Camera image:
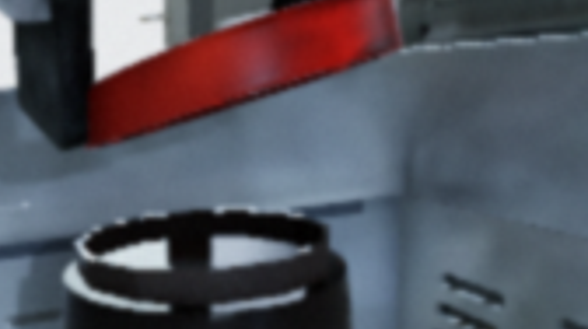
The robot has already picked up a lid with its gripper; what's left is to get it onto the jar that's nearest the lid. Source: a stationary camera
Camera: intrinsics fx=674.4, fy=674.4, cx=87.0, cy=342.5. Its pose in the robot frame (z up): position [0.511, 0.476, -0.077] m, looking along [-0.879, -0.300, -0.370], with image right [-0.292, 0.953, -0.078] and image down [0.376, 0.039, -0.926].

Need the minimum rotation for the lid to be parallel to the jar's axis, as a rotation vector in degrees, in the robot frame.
[-14, 3, 0]
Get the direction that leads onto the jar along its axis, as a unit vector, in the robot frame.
[0.00, 0.00, -1.00]
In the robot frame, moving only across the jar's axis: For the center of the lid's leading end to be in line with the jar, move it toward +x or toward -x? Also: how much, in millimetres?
Hard to tell from this view: somewhere between 8.0 mm -x and 5.0 mm +x. A closer look or another angle would help.
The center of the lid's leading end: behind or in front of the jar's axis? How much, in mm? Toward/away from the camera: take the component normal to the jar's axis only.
Unclear from this view: somewhere between 8.0 mm in front and 7.0 mm behind. A closer look or another angle would help.
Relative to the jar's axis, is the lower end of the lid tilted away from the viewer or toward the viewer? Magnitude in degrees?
toward, 4.9°
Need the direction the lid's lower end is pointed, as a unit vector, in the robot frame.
[0.05, 0.24, -0.97]
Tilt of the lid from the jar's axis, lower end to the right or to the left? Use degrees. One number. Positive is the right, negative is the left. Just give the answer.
13.5
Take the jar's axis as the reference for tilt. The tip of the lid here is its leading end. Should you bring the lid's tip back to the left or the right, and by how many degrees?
The left, 13.5°
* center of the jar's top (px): (200, 233)
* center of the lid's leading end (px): (234, 103)
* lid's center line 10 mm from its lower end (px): (222, 53)
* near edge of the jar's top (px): (197, 267)
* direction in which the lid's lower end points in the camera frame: [0.29, 0.93, 0.24]
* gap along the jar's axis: 27.6 mm
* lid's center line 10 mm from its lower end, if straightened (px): (234, 51)
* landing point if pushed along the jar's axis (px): (234, 235)
